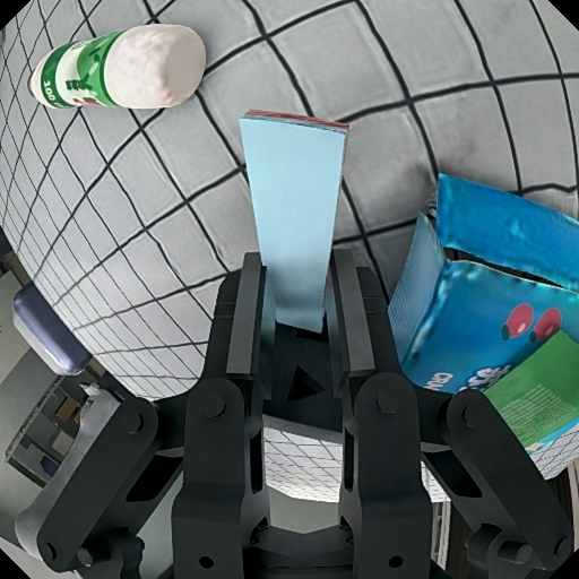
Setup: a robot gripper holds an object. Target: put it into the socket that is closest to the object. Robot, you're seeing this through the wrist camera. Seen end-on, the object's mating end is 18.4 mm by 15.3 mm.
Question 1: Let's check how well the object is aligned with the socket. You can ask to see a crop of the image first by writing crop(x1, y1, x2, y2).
crop(160, 110, 420, 370)
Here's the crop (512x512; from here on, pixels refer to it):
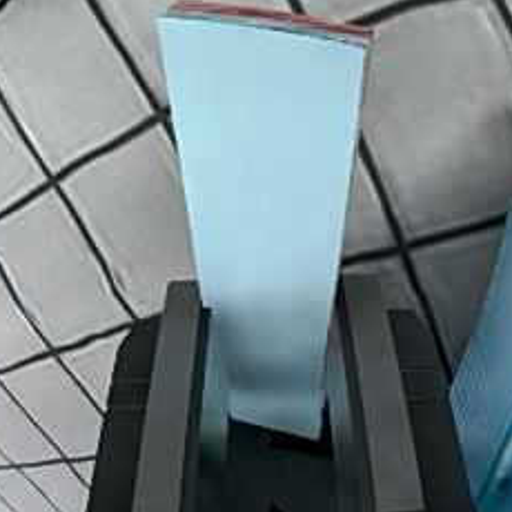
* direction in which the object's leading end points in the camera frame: [0.06, 0.44, 0.89]
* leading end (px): (282, 392)
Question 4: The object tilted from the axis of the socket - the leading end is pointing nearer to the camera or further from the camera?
further
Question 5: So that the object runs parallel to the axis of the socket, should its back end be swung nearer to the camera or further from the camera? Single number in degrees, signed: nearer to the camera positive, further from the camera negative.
-11.9
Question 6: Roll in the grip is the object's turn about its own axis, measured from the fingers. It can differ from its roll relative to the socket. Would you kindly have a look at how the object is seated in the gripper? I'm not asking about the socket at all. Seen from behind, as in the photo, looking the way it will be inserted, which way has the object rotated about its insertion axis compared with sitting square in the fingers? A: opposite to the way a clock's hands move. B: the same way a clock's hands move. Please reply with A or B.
B
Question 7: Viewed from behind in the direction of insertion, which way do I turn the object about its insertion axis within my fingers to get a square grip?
Anticlockwise
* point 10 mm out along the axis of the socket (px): (318, 389)
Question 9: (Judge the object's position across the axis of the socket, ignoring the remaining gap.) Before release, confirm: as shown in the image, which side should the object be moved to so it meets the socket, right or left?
Right
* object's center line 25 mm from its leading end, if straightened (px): (281, 304)
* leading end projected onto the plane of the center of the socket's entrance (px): (282, 402)
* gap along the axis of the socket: 4 mm
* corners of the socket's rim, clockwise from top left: (277, 375), (369, 393), (356, 464), (256, 444)
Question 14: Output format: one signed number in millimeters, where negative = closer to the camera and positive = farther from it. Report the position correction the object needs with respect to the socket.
-3
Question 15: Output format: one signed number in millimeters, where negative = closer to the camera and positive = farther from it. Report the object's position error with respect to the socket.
3
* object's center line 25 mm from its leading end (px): (280, 330)
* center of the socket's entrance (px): (315, 418)
